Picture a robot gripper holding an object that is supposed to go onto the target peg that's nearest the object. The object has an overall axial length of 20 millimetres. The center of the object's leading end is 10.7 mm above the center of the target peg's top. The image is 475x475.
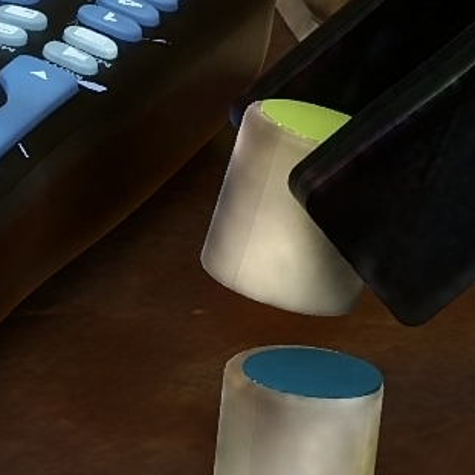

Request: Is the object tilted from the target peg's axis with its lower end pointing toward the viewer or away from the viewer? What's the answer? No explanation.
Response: toward
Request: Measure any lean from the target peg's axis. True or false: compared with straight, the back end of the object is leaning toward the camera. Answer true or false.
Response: false
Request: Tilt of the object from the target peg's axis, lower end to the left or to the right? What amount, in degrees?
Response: 11° left
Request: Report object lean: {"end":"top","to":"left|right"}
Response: {"end":"top","to":"right"}
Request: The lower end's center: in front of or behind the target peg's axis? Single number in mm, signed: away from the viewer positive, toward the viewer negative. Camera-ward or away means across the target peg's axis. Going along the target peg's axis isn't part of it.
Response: -3
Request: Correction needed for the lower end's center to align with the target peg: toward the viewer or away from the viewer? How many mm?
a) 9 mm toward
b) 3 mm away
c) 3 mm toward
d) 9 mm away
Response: b
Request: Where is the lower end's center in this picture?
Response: (277, 286)
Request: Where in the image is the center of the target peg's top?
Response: (304, 369)
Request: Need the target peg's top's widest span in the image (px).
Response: 160
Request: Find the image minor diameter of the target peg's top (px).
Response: 54
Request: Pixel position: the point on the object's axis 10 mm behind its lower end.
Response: (303, 204)
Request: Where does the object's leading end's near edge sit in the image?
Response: (275, 309)
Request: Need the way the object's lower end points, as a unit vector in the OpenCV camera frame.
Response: [-0.28, 0.93, 0.25]
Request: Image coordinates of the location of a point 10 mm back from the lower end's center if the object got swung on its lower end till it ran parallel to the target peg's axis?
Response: (286, 202)
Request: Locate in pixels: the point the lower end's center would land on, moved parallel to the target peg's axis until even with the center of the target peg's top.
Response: (268, 375)
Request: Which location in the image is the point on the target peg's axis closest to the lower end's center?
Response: (314, 280)
